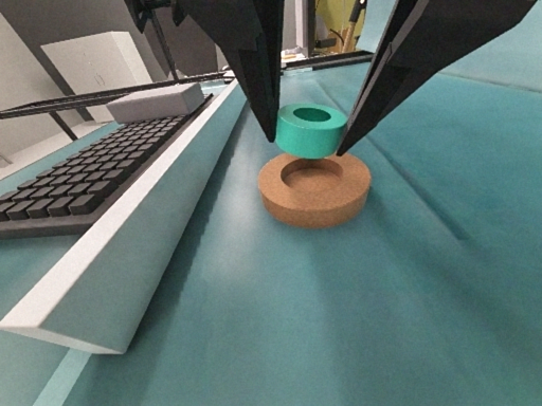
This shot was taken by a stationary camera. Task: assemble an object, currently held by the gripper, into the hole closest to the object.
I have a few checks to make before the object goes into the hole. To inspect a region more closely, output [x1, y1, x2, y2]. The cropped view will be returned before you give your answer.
[260, 90, 410, 240]
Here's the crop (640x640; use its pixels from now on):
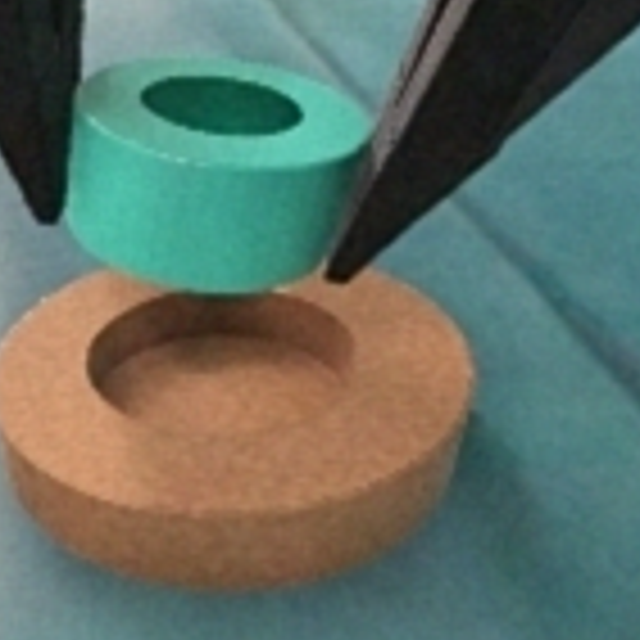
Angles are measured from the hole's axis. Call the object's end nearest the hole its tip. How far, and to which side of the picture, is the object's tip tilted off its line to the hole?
11° to the left
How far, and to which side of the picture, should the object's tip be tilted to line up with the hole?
11° to the right
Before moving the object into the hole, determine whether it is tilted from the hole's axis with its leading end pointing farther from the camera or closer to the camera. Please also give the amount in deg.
farther, 2°
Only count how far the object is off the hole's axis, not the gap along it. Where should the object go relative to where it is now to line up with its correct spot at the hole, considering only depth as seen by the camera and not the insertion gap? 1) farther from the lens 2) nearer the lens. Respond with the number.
2
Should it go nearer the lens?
Yes
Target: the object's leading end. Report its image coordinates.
(196, 224)
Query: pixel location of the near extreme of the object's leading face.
(194, 293)
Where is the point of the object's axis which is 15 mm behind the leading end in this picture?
(215, 131)
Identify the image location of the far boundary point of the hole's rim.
(216, 286)
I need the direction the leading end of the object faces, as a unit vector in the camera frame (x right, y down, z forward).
[-0.06, 0.70, 0.71]
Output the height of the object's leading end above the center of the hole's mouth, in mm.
21.4 mm
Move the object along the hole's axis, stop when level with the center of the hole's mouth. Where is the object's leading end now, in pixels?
(197, 335)
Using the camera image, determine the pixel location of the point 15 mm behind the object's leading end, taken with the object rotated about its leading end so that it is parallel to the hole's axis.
(195, 130)
